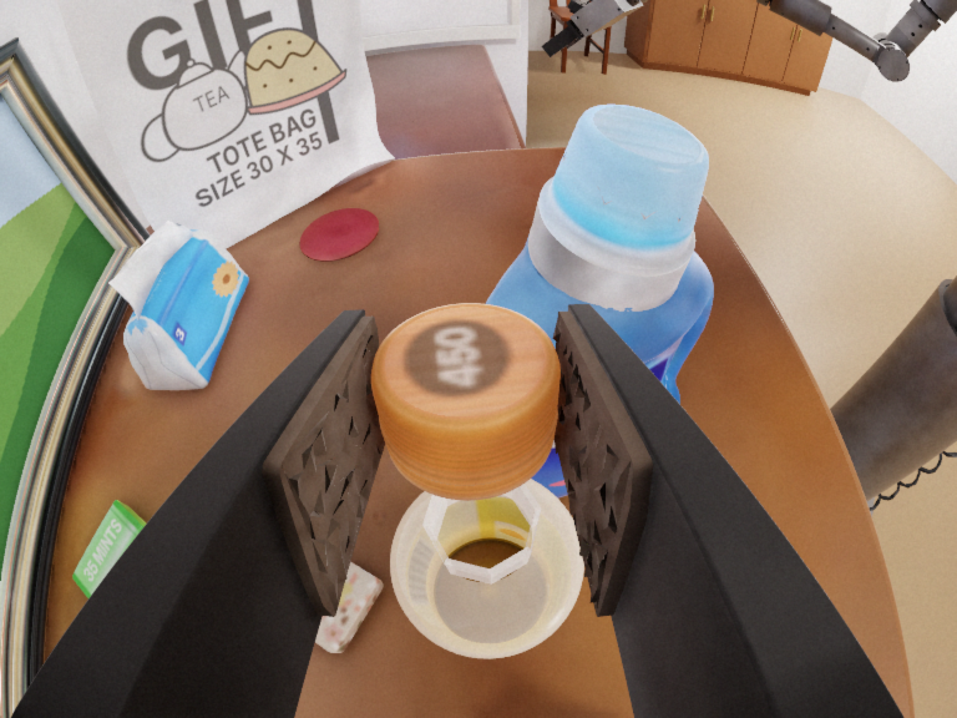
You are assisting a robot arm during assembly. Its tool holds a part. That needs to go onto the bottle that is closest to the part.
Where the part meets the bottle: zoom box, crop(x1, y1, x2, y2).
crop(290, 210, 700, 620)
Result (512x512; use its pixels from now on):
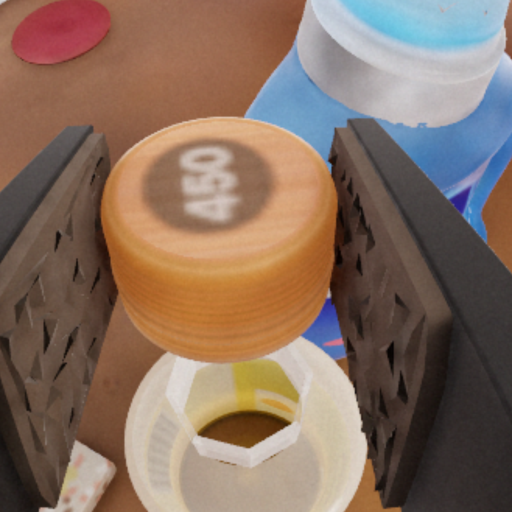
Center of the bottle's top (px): (239,384)
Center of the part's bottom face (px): (224,272)
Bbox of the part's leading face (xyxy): [120, 199, 329, 364]
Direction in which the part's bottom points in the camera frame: [0.04, 0.73, 0.68]
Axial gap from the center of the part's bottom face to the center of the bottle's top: 22.4 mm
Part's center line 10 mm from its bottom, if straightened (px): (220,239)
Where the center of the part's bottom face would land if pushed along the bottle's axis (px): (230,327)

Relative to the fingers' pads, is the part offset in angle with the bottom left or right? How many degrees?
1° right

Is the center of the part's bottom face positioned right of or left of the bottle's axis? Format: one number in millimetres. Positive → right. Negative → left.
-0.4

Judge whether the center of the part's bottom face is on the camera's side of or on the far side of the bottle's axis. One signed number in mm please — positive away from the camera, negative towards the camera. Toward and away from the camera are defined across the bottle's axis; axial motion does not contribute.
11.3

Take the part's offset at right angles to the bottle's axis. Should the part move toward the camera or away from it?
toward

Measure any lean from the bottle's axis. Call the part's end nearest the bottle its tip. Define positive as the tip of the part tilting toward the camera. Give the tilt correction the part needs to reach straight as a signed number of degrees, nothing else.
-11

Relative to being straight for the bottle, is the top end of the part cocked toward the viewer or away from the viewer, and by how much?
Away from the viewer, 11°
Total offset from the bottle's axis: 11.3 mm
